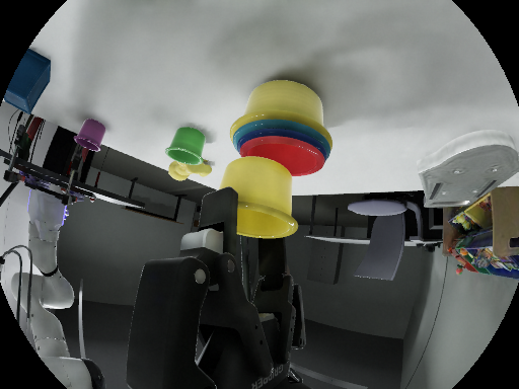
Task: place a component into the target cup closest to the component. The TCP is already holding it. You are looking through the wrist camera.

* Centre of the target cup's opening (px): (281, 162)
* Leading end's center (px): (258, 175)
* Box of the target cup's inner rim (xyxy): [246, 144, 317, 175]
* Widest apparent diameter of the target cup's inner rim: 71 px
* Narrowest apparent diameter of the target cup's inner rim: 30 px
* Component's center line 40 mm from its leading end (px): (250, 224)
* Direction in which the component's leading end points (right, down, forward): [0.15, -0.87, 0.46]
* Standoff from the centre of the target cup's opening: 15 mm
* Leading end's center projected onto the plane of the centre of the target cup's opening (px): (261, 158)
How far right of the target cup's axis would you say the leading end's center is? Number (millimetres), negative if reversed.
-16
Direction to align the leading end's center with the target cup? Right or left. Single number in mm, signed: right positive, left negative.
16
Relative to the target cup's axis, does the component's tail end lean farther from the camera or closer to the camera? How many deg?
Closer, 14°
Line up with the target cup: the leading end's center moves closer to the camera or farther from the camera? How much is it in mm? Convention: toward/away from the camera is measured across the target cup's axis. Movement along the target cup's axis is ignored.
Farther, 1 mm
